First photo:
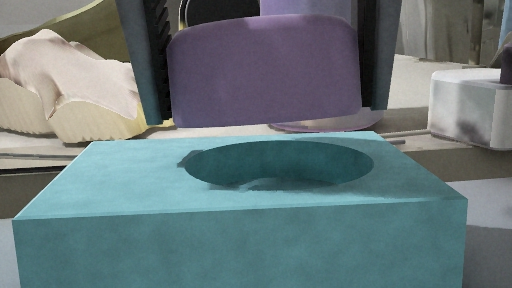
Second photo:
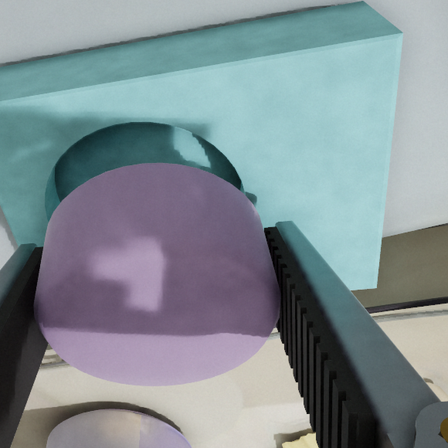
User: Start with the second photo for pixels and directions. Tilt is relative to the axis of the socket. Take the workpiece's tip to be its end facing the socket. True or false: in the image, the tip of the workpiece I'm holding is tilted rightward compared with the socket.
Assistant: False
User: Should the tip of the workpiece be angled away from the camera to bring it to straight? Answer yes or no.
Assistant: yes
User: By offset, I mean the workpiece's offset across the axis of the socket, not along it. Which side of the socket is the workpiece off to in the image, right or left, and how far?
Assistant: Right, 3 mm
